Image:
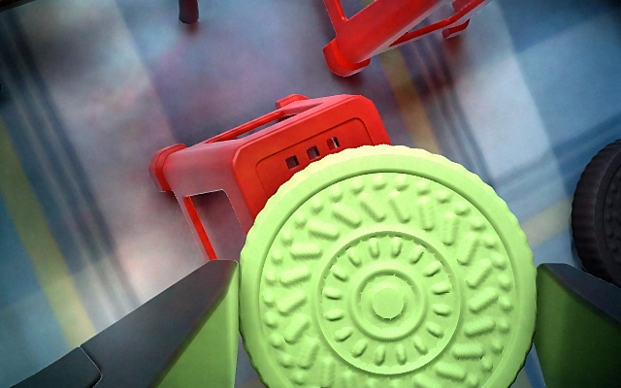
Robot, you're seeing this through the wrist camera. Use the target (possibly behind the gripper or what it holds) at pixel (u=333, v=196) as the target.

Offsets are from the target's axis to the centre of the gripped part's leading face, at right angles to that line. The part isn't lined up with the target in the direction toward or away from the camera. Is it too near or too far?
Too far

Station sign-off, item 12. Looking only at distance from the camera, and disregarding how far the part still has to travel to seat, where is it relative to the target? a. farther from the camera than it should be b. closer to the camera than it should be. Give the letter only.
a

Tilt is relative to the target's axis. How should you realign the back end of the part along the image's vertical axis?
Tilt it up

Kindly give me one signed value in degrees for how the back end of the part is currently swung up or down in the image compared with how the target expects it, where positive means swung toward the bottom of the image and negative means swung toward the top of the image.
+9.6°

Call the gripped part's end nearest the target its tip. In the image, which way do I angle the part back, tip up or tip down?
Tip down

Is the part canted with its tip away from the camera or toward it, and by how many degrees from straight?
Tip away from the camera, 20.5°

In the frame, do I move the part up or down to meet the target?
up

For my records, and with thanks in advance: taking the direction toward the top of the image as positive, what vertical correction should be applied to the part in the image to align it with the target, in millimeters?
+14.7 mm
